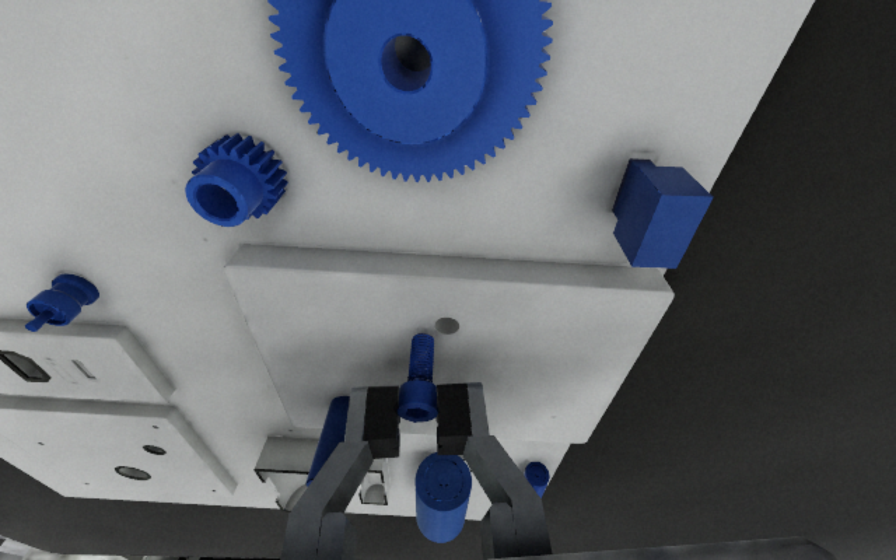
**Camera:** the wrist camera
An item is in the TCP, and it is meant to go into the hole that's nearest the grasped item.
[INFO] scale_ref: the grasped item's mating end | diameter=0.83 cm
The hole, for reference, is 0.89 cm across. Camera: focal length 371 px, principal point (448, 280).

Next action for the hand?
Tilt the item's rear end 4° toward the camera, pivoting on its leading end. Shift the item 8 mm right and 4 mm toward the camera. Then push it straight in.

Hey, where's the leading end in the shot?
(423, 339)

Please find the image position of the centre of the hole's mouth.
(446, 326)

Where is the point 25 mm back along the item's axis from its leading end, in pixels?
(418, 403)

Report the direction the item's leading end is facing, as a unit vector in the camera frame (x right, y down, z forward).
[0.01, -0.70, 0.72]

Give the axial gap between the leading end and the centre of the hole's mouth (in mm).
3 mm

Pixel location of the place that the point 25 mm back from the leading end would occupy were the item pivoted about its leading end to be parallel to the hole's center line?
(416, 400)

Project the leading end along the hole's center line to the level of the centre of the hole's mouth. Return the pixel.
(423, 332)

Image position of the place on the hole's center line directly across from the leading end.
(446, 333)
